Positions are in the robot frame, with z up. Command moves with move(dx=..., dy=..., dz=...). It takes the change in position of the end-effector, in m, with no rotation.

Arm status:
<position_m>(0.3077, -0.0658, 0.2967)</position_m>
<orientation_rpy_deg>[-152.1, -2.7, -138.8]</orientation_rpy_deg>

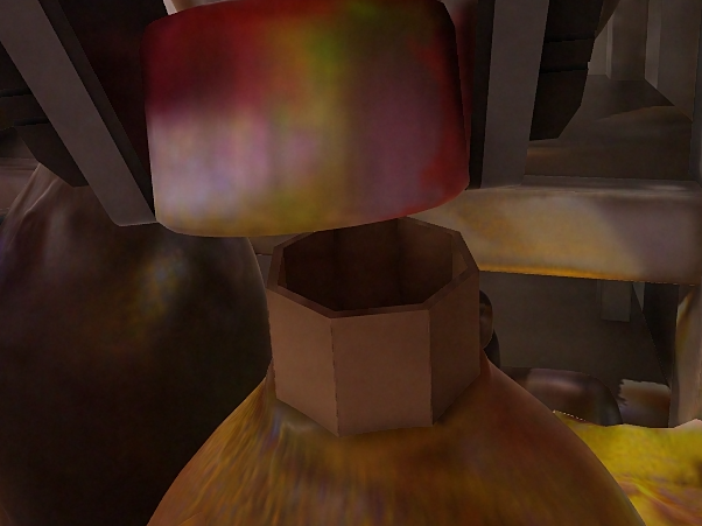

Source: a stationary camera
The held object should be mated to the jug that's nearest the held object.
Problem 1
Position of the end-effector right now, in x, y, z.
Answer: (0.3077, -0.0658, 0.2967)
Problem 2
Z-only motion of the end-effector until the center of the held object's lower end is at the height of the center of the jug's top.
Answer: move(dx=0.0000, dy=0.0000, dz=-0.0129)
